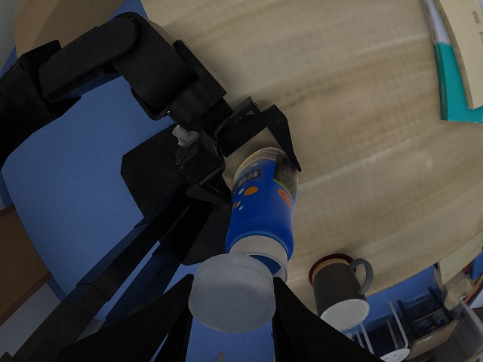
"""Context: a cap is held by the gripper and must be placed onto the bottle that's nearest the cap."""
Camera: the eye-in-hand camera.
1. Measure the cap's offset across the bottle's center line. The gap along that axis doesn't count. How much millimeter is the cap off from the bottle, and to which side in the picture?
11.0 mm to the left

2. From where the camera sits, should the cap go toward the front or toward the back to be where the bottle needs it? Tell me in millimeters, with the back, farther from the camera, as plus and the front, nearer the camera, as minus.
-2.2 mm

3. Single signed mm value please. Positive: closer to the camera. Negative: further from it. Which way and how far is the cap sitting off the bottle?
-2.2

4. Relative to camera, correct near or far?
Near

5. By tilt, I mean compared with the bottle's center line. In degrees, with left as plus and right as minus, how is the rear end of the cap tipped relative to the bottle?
-6°

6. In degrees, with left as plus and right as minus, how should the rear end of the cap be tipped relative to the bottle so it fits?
+6°
